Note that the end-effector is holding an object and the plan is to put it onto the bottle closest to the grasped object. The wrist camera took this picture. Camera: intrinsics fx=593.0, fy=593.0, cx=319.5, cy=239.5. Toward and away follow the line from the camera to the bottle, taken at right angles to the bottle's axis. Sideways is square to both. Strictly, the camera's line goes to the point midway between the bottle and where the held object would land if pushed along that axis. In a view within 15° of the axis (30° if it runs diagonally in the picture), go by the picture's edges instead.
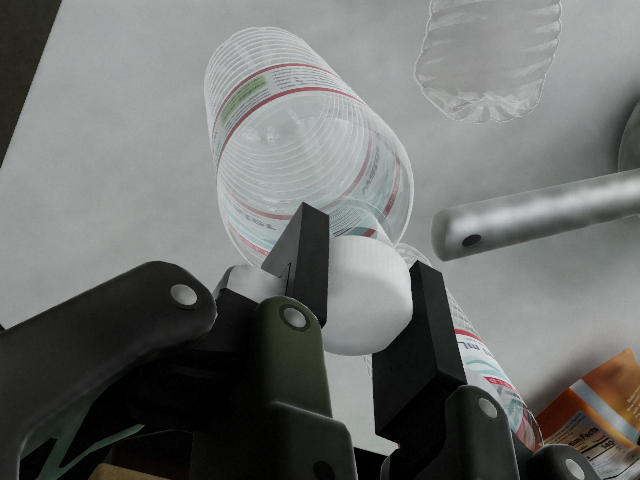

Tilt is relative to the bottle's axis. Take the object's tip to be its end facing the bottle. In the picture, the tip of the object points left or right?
right

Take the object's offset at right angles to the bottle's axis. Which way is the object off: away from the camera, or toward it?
toward

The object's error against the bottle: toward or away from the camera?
Toward

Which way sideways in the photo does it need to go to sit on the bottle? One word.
right
